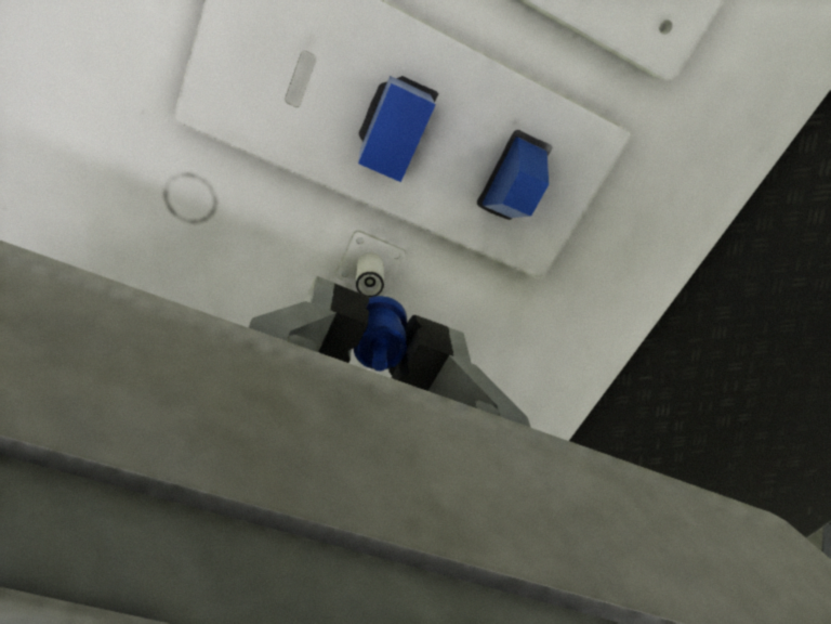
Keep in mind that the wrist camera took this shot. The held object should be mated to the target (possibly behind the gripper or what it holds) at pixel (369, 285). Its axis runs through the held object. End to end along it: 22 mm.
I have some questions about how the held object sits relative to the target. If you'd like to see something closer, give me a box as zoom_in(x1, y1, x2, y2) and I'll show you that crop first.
zoom_in(270, 240, 440, 410)
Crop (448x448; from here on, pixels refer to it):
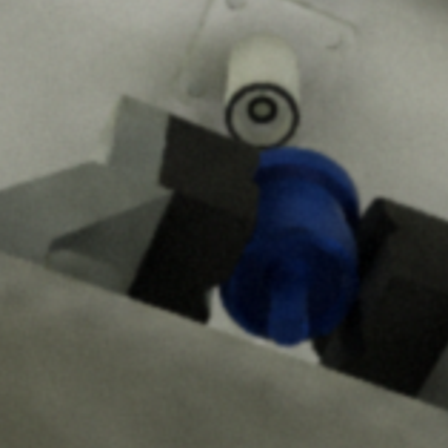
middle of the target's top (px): (262, 118)
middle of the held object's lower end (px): (289, 206)
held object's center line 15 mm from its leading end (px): (288, 288)
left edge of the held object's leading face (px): (218, 205)
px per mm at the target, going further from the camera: 8.1
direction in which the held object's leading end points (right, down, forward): [-0.04, -0.51, 0.86]
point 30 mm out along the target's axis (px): (258, 255)
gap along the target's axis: 16.4 mm
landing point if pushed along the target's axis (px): (289, 136)
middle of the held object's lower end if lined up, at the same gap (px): (260, 187)
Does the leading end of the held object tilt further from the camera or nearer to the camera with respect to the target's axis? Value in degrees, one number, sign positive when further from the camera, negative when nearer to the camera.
-2
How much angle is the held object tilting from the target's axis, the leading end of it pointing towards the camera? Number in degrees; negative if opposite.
2
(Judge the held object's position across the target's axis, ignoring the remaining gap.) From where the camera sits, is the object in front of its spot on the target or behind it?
behind
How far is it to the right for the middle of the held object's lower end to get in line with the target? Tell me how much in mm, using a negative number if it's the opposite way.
-3.1
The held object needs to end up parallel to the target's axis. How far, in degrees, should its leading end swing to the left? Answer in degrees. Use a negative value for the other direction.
1
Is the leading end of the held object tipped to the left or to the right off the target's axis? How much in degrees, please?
1° right
